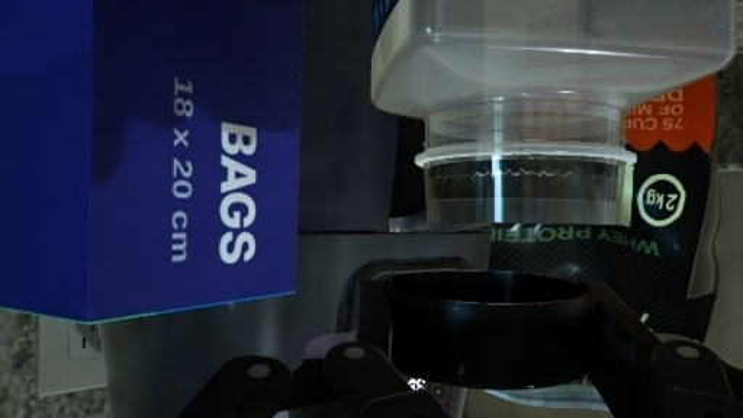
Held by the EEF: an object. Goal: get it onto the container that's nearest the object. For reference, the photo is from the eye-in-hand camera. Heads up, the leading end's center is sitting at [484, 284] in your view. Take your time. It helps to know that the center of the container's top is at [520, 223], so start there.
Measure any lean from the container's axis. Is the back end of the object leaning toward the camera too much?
No
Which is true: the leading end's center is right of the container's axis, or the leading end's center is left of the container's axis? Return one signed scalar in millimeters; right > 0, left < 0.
-9
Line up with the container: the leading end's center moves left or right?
right
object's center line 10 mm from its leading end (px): [483, 322]
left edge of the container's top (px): [426, 221]
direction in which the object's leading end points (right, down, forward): [0.01, -1.00, -0.04]
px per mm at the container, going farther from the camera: 0.1
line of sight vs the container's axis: 90°
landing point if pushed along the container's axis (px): [484, 222]
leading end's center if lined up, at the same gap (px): [519, 285]
